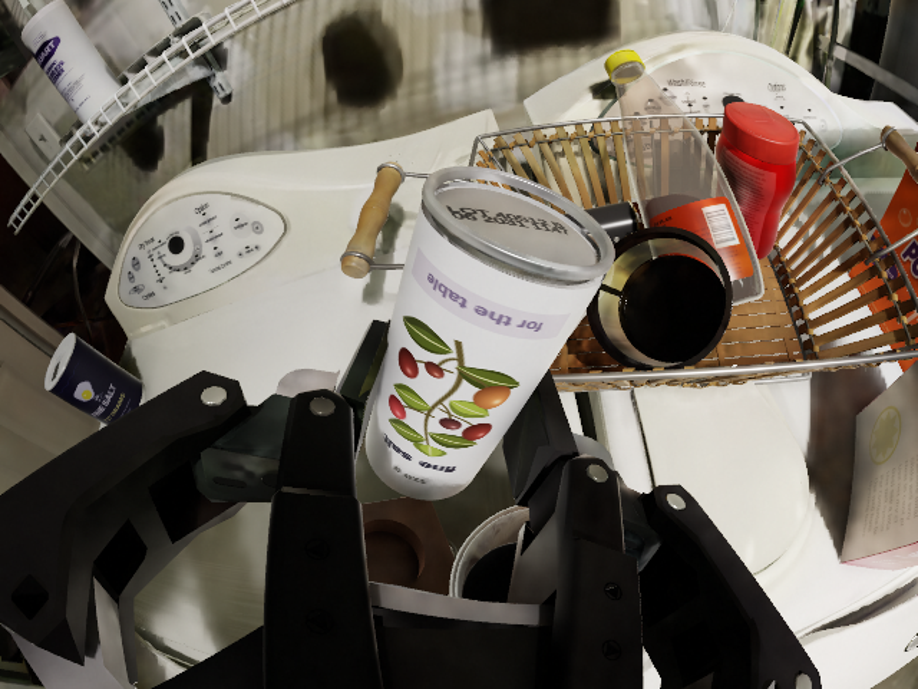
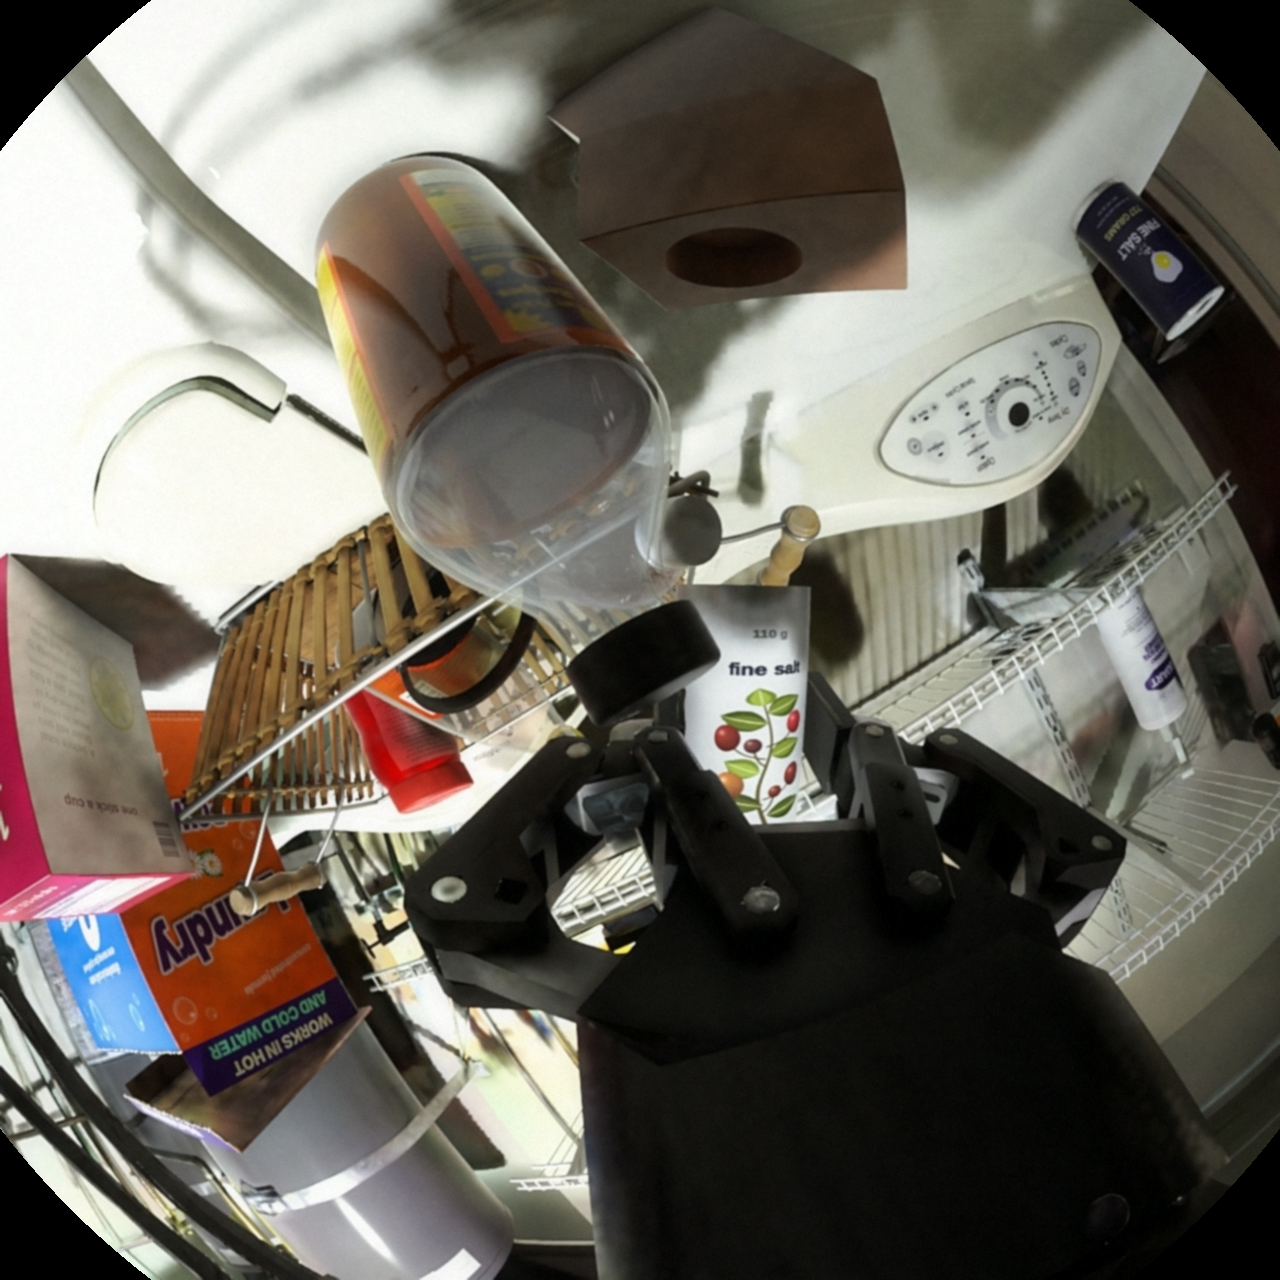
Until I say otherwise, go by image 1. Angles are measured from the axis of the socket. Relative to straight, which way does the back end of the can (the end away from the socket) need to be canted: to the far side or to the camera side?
Far side
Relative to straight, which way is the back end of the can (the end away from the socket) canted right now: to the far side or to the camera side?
Camera side
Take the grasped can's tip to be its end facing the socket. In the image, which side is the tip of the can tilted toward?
Left
